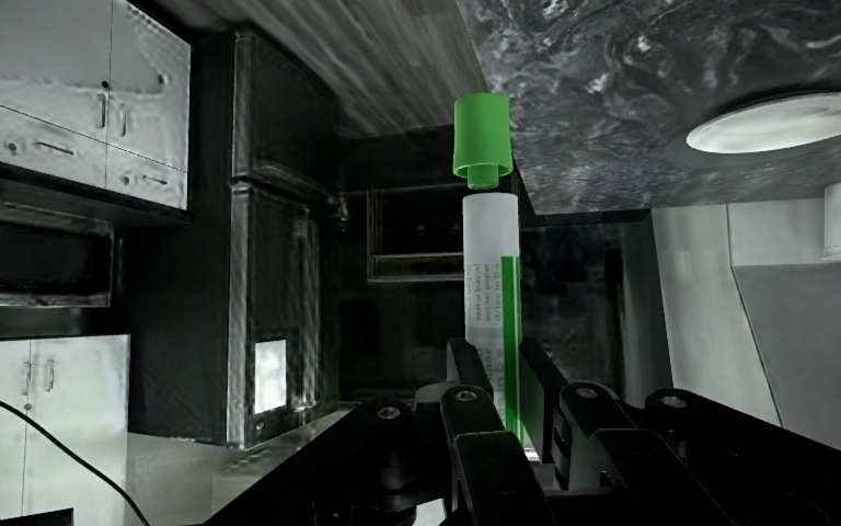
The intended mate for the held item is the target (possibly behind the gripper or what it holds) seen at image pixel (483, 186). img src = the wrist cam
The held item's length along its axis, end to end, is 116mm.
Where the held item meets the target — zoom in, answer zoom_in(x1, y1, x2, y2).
zoom_in(410, 160, 550, 300)
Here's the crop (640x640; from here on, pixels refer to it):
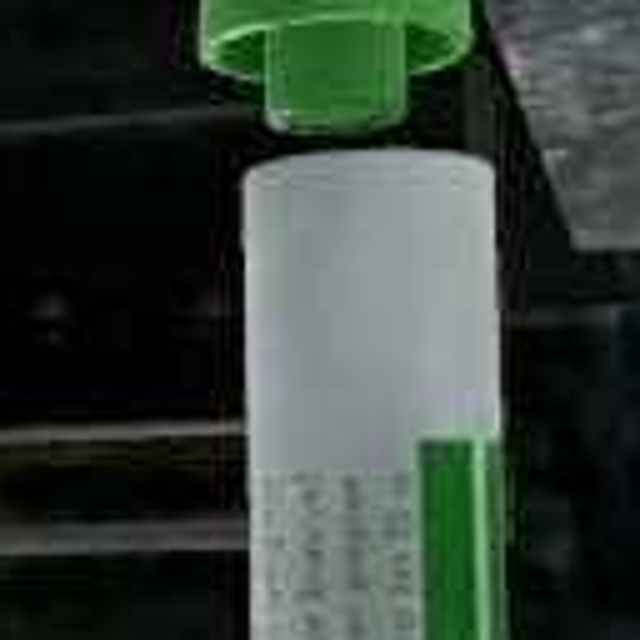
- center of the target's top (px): (335, 121)
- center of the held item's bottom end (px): (367, 166)
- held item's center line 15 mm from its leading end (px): (372, 386)
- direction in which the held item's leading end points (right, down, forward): [-0.02, -1.00, 0.03]
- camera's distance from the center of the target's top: 17.0 cm
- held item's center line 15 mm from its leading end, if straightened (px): (372, 385)
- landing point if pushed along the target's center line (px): (365, 119)
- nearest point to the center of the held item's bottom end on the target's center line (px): (336, 168)
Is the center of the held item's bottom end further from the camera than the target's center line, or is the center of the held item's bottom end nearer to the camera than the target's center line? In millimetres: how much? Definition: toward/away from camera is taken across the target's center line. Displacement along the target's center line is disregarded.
nearer, 0.1 mm
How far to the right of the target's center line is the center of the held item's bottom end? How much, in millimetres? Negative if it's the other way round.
2.0
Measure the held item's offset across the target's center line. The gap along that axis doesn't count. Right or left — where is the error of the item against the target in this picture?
Right
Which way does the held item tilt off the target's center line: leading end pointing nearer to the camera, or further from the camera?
nearer
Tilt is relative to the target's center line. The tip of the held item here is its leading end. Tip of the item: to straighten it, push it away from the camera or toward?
Away
